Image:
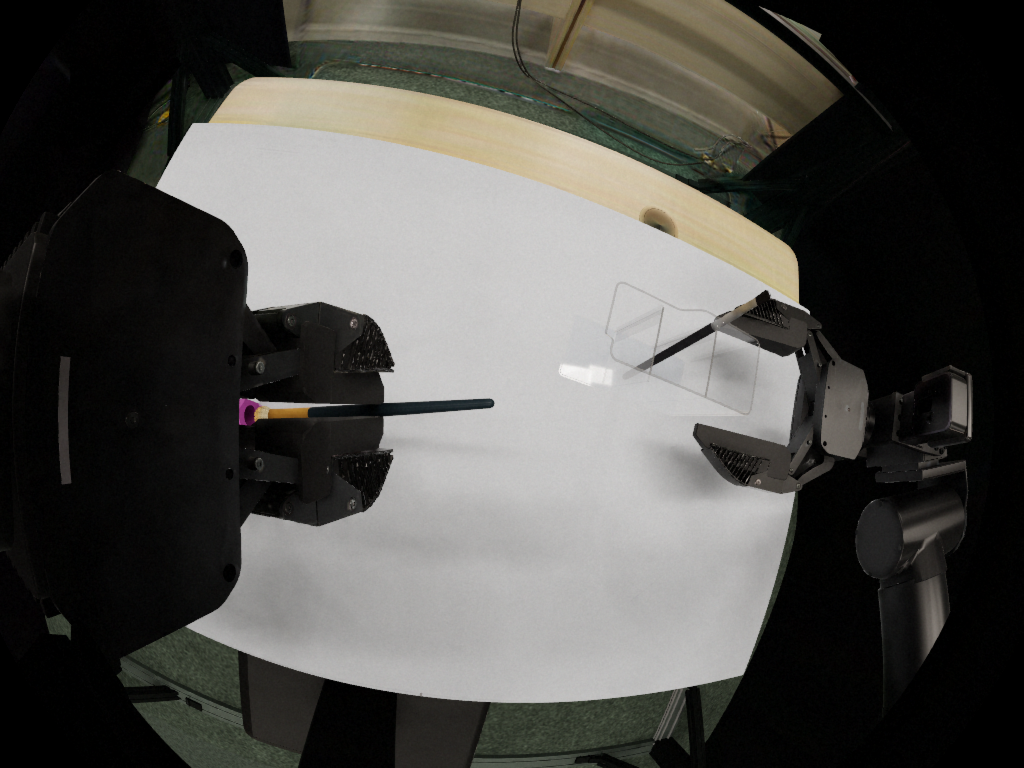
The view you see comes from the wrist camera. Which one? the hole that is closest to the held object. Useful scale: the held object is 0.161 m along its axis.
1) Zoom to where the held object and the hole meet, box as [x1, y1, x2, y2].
[200, 380, 300, 480]
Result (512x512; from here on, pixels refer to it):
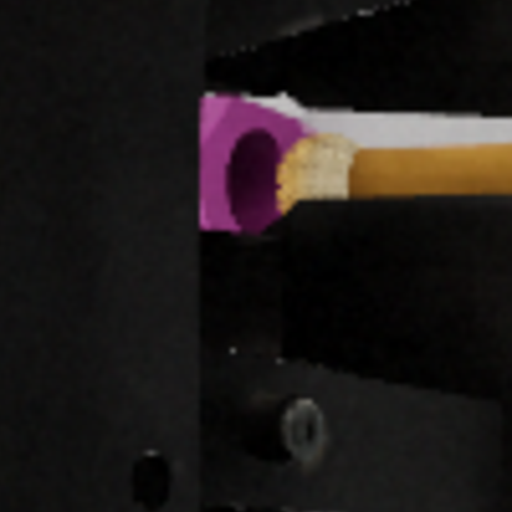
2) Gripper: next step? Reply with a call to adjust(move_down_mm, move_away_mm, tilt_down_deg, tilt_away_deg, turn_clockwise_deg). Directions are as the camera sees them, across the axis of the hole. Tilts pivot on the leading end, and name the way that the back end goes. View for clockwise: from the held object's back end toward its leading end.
adjust(-0.4, 3.6, 0, 0, 0)
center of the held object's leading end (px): [288, 184]
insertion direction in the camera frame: [-0.97, 0.08, 0.23]
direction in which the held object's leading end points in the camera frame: [-0.97, 0.07, 0.22]
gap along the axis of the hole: 11 mm
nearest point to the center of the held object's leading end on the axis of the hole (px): [309, 180]
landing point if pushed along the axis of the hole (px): [237, 186]
